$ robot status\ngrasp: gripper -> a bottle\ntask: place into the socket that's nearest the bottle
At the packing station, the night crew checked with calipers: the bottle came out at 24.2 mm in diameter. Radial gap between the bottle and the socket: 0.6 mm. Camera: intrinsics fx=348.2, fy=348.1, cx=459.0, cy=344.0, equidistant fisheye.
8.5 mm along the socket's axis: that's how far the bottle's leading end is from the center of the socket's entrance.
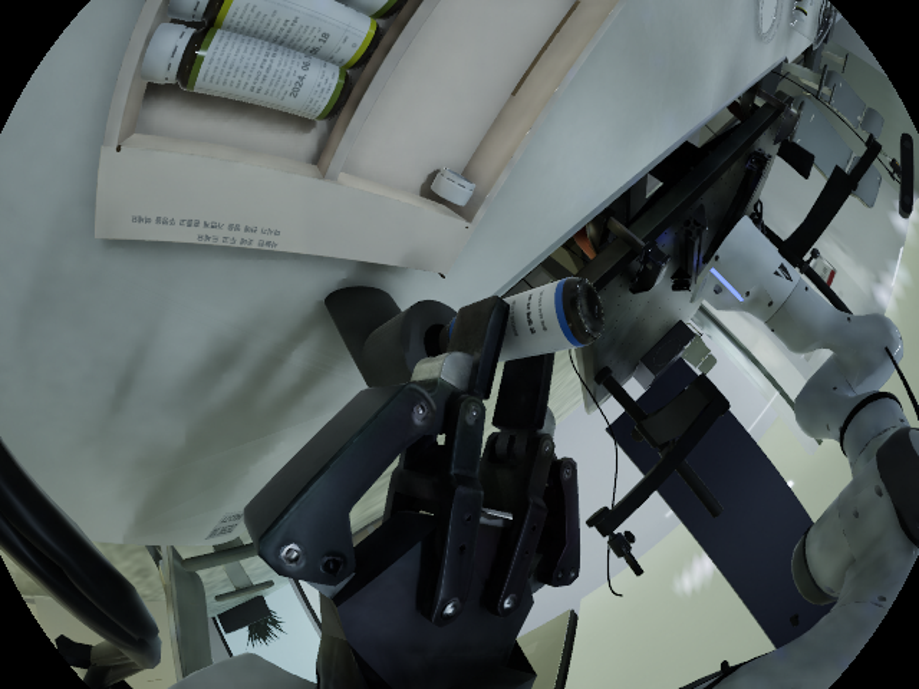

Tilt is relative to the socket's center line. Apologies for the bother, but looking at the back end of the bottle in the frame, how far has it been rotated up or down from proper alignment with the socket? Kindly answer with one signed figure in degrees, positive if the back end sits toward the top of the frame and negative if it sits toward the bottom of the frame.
-7°
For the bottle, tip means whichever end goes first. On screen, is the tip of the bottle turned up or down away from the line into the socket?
up
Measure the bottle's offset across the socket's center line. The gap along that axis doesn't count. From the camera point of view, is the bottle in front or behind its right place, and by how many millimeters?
In front, 2 mm
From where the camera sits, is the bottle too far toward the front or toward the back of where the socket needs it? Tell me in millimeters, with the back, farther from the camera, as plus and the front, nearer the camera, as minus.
-2 mm
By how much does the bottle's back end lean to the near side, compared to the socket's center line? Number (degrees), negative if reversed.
8
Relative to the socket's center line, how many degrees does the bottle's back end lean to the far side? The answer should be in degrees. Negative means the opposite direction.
-8
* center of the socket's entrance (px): [444, 348]
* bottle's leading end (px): [454, 343]
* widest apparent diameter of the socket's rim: 52 px
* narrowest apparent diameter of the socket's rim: 35 px
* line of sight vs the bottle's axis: 42°
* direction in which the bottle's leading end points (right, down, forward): [-0.66, 0.17, 0.73]
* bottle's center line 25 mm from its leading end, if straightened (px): [495, 324]
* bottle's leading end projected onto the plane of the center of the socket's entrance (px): [442, 349]
